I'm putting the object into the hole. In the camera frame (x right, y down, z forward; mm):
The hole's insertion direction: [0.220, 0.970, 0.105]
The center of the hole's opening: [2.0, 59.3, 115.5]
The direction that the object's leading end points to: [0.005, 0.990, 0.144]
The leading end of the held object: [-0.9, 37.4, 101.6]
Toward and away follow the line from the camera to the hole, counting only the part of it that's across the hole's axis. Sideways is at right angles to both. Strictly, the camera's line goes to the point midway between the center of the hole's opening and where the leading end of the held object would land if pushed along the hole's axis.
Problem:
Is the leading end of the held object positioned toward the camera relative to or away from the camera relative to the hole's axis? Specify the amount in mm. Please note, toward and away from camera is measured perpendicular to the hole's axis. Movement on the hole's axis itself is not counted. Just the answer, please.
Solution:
Toward, 11.7 mm
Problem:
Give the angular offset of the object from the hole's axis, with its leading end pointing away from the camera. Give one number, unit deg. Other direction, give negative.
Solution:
4
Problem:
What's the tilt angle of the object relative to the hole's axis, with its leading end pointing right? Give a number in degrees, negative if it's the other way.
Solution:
-12
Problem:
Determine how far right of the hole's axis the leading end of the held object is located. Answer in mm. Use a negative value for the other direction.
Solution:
0.8
